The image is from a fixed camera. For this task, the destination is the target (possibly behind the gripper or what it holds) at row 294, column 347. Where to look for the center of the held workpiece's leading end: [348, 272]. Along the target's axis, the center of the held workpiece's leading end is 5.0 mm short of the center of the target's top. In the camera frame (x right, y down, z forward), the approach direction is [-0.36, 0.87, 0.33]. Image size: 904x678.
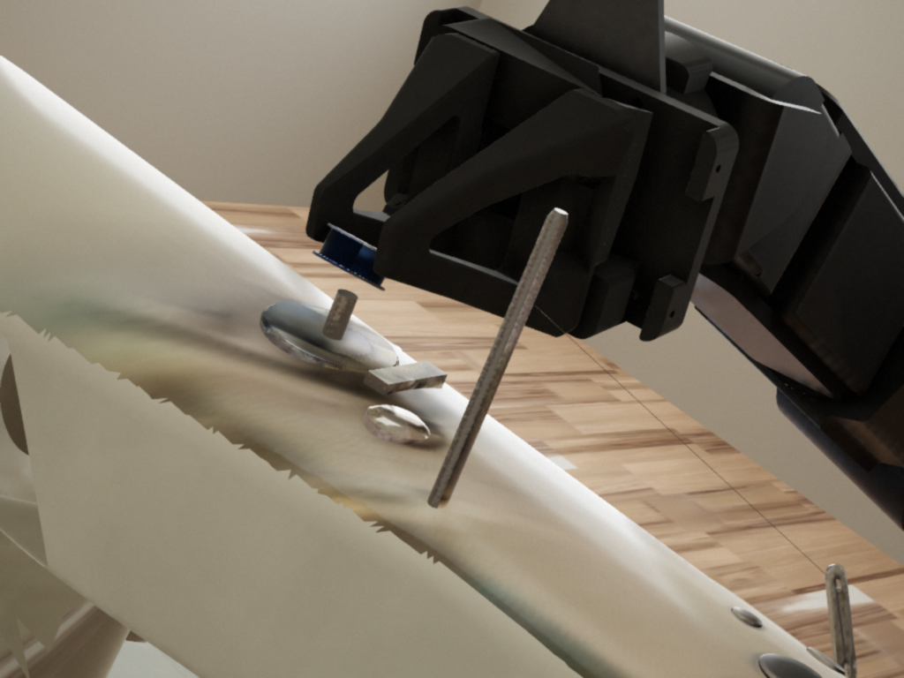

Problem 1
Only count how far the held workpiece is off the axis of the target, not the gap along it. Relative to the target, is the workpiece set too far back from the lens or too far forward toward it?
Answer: Too far back from the lens, 2 mm.

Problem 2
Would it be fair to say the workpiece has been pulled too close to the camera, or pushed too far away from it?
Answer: pushed

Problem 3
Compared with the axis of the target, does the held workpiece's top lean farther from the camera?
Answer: yes

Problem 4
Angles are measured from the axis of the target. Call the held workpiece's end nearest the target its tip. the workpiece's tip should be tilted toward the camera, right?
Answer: no
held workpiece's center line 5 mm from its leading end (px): [357, 254]
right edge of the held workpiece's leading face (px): [384, 291]
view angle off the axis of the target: 71 degrees
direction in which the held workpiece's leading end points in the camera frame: [-0.47, 0.88, 0.02]
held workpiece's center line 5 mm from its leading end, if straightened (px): [354, 254]
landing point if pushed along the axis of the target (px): [341, 289]
